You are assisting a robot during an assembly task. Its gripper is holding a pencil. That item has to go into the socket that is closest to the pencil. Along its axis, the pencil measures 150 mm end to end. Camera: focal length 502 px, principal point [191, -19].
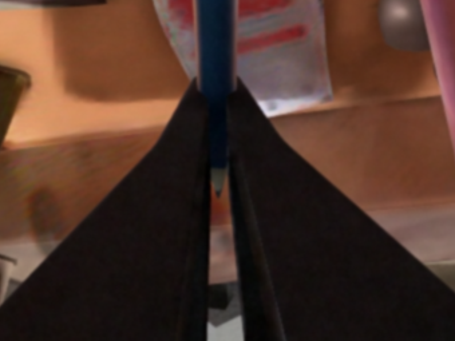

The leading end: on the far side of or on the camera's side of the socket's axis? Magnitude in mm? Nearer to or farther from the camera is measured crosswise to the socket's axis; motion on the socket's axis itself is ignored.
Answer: camera's side, 1.6 mm
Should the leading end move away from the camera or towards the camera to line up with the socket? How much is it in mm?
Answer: away, 1.6 mm
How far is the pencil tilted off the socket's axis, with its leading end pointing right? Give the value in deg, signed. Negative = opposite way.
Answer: -1
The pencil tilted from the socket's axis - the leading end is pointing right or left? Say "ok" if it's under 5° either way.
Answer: ok
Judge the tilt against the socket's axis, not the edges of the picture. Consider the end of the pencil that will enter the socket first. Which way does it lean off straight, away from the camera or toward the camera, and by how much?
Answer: Away from the camera, 5°
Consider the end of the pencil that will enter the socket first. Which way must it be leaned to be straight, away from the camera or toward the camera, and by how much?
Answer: Toward the camera, 5°
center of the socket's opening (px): [218, 294]
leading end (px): [218, 197]
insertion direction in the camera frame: [0.06, 0.84, 0.55]
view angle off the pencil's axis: 29°
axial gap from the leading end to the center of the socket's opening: 54.3 mm
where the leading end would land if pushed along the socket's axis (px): [223, 300]
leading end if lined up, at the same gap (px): [211, 191]
